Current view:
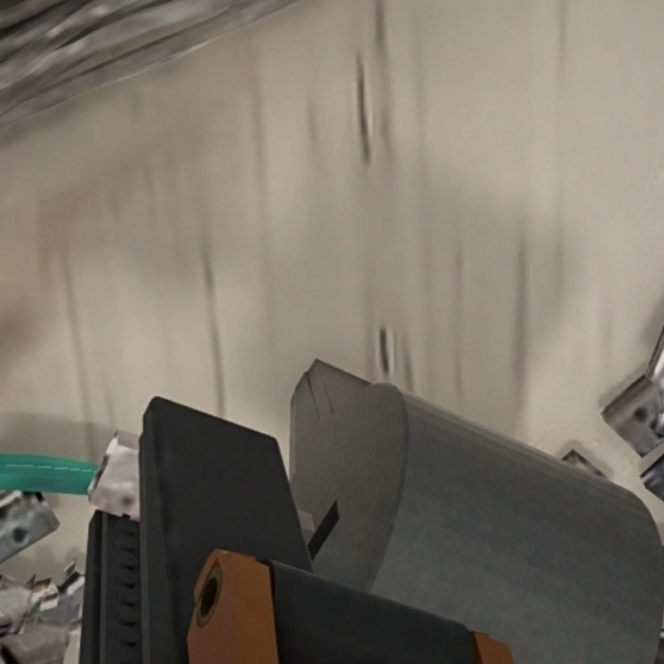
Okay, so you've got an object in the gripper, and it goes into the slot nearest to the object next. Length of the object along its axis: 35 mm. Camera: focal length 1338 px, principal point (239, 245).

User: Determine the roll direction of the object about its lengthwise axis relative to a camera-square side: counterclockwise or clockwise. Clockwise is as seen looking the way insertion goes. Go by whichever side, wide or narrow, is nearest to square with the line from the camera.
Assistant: clockwise

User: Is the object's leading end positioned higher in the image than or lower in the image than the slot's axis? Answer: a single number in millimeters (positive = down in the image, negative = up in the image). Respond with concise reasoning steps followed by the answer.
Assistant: Leading end at (307, 531), slot at (318, 539)
Gap along the axis ≈ 2.3 mm
Pushed straight in, it lands at (319, 537)
Its miss has a component of 3.0 px up in the image
Scale that way ≈ 6.33 px/mm
Offset = 3.0 / 6.33 = 0.5 mm
So: -0.5

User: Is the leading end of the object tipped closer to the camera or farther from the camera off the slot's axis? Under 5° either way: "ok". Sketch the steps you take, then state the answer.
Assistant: Leading end at (307, 531)
30 mm back along its center line: (133, 476)
If it were straight, that would be at (136, 460)
The difference has a component of 2.0 px closer to the camera
At about 1.18 px/mm, that's 2.0 / 1.18 = 1.7 mm
Its tail end leans asin(1.7 / 30) = 3° that way, so its leading end points farther from the camera
So: ok

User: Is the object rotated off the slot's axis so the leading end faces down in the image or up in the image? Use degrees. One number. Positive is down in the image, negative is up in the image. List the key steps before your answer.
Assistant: Leading end at (307, 531)
30 mm back along its center line: (133, 476)
If it were straight, that would be at (136, 460)
The difference has a component of 15.7 px down in the image
At about 6.55 px/mm, that's 15.7 / 6.55 = 2.4 mm
Its tail end leans asin(2.4 / 30) = 5° that way, so its leading end points up in the image
So: -5
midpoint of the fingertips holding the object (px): (183, 493)
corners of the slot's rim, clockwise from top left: (336, 498), (339, 518), (300, 581), (298, 559)
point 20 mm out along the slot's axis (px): (206, 493)
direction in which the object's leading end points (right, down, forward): [0.91, 0.34, 0.25]
